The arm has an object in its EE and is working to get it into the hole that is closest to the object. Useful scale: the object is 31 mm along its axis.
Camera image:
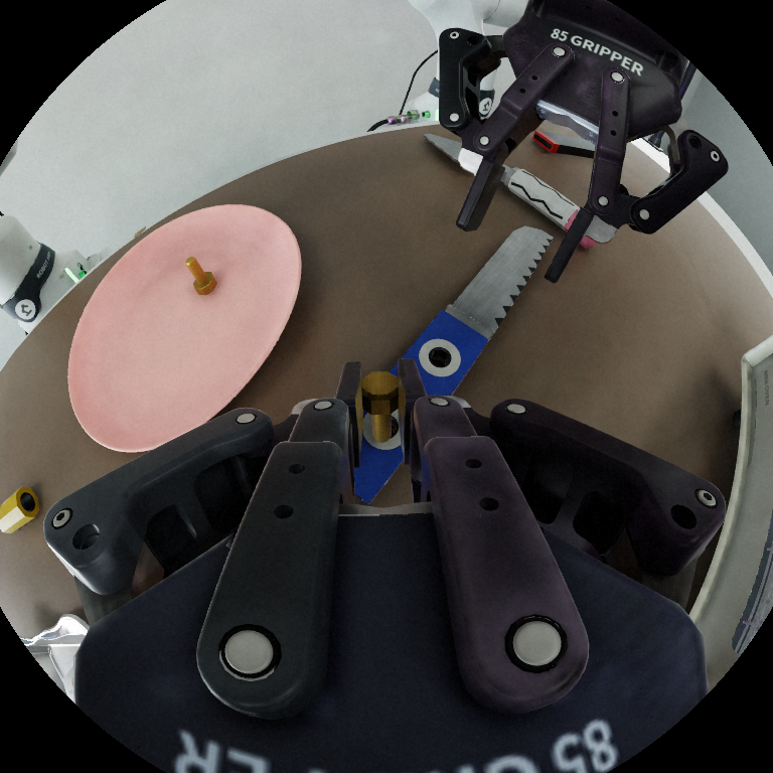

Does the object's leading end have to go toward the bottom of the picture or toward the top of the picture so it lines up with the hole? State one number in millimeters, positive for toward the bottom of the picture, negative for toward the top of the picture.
-5.6

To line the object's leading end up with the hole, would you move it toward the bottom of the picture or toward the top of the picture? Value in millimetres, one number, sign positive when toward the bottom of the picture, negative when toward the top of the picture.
-5.6

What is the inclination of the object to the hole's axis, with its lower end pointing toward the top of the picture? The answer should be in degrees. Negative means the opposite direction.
-28

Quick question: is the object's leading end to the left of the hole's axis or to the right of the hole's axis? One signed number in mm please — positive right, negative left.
-1.5

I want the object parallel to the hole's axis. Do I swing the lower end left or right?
left

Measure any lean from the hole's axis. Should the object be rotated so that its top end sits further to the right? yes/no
yes

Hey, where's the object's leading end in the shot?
(382,437)

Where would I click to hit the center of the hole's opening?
(385,426)

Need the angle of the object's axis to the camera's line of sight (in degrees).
40°

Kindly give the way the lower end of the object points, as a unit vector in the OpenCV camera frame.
[0.02, 0.76, 0.64]

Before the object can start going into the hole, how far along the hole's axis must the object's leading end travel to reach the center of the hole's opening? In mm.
Unclear when looking along the axis: probably 0 to 9 mm. A look from the side would help.

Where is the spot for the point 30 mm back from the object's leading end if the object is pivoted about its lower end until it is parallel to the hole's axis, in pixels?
(382,418)

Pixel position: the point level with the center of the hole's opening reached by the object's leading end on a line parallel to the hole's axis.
(382,438)

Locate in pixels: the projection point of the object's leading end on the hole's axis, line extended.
(385,425)
